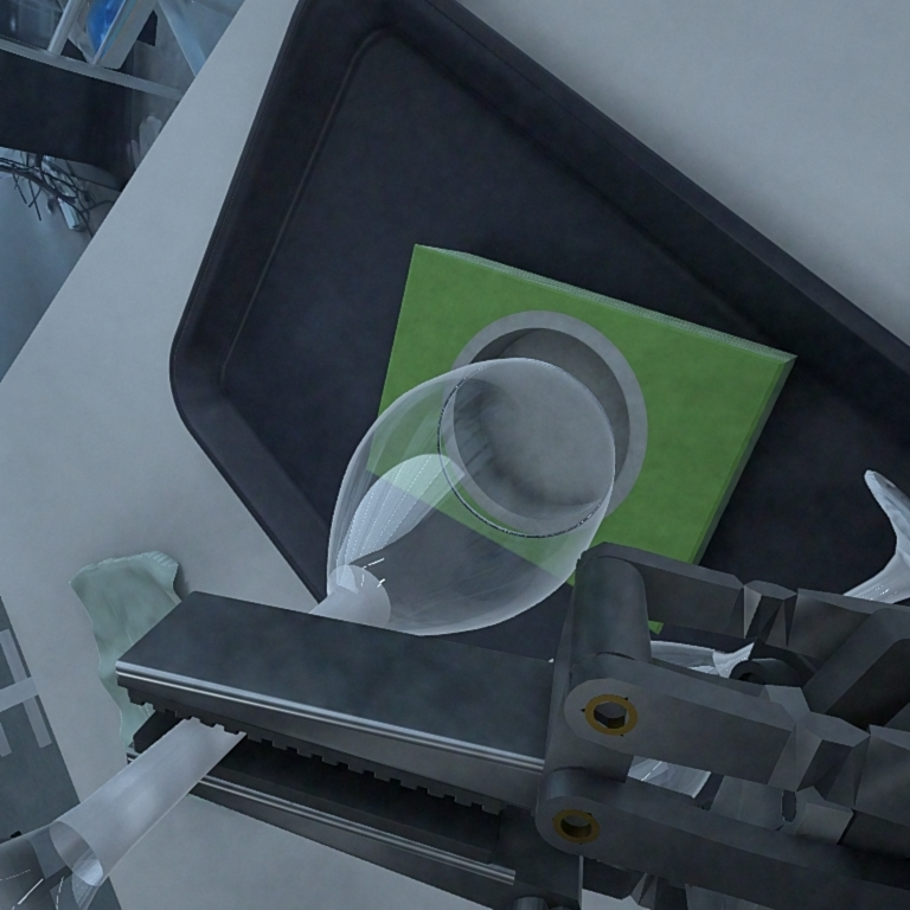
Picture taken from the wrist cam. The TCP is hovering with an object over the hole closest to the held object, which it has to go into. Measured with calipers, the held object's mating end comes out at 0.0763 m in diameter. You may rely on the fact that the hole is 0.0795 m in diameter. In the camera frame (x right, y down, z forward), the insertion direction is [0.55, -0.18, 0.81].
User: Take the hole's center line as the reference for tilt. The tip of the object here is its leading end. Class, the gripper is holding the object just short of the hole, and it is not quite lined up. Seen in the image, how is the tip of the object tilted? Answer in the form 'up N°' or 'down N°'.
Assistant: up 9°
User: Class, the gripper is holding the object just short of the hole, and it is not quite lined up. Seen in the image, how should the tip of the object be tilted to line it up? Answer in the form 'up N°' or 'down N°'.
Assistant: down 9°
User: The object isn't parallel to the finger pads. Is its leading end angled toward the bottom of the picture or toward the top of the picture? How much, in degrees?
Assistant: 0 degrees
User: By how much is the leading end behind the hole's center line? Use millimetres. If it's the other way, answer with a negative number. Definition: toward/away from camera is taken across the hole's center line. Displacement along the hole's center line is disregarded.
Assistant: -2
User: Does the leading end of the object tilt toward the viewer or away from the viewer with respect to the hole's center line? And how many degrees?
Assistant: 4 degrees away
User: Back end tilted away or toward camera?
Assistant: toward
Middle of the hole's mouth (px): (533, 426)
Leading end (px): (521, 451)
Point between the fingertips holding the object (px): (178, 680)
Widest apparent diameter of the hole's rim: 194 px
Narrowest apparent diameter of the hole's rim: 174 px
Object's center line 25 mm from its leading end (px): (497, 473)
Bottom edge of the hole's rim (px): (566, 517)
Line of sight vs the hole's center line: 28 degrees
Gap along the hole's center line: 21 mm
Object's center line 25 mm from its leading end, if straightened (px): (488, 464)
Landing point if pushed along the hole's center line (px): (545, 442)
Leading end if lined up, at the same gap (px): (509, 434)
